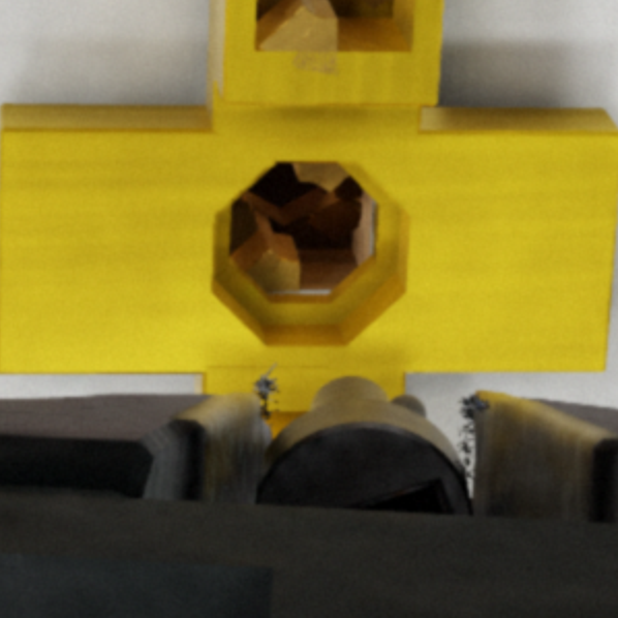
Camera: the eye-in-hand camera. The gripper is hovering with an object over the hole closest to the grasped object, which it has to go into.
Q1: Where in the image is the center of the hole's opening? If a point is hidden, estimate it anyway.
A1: (311, 253)
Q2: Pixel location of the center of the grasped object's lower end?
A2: (349, 405)
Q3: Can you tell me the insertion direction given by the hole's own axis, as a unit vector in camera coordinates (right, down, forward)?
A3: [-0.11, -0.24, 0.97]
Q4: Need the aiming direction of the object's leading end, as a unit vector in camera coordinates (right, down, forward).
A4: [-0.02, -0.25, 0.97]
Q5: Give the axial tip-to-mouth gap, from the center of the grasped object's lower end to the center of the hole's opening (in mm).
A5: 15.7
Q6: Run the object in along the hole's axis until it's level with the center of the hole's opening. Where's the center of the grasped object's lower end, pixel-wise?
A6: (322, 321)
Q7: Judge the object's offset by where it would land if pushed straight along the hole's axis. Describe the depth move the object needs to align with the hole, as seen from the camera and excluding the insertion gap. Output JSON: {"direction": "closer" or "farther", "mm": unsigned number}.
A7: {"direction": "closer", "mm": 5.6}
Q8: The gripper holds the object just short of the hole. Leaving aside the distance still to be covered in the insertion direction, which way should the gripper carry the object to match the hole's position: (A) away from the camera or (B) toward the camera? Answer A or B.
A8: B
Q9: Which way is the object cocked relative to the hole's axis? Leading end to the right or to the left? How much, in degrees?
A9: 5 degrees right
